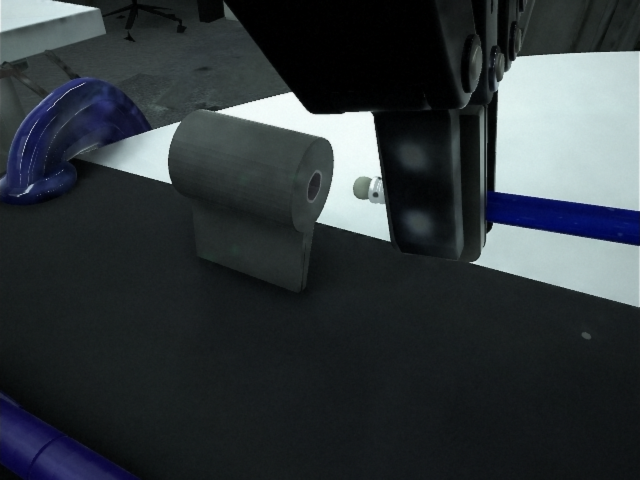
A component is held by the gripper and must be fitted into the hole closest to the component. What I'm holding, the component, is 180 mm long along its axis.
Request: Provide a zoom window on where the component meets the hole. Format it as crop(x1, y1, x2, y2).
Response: crop(300, 110, 420, 230)
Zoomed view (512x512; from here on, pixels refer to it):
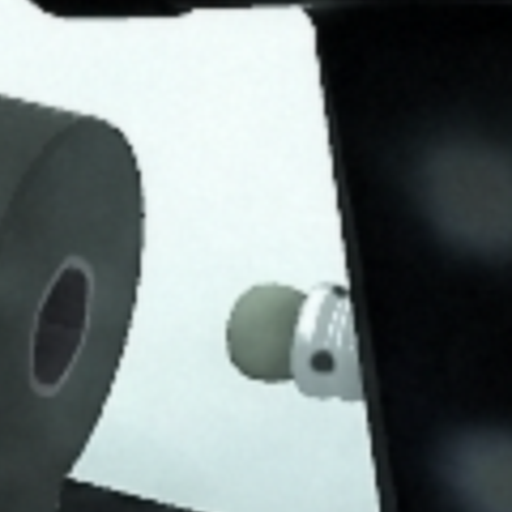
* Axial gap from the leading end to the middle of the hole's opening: 12 mm

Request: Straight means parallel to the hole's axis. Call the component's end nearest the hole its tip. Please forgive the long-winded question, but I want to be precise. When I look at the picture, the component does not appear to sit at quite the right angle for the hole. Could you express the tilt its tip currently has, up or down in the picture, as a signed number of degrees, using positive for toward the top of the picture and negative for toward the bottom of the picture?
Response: -6°

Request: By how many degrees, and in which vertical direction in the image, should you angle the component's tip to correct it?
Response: 6° up
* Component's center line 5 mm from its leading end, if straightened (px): (305, 347)
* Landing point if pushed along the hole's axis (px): (63, 282)

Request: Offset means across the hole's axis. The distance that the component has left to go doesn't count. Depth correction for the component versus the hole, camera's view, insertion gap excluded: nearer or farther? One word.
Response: farther
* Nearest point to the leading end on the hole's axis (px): (225, 372)

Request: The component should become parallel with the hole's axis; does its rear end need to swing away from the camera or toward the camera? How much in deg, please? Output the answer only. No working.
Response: Away, 6°

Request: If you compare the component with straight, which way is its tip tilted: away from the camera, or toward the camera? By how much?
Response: Away from the camera, 6 degrees
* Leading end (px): (230, 327)
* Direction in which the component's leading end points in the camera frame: [-0.89, -0.19, 0.42]
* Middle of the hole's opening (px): (61, 326)
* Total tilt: 8°
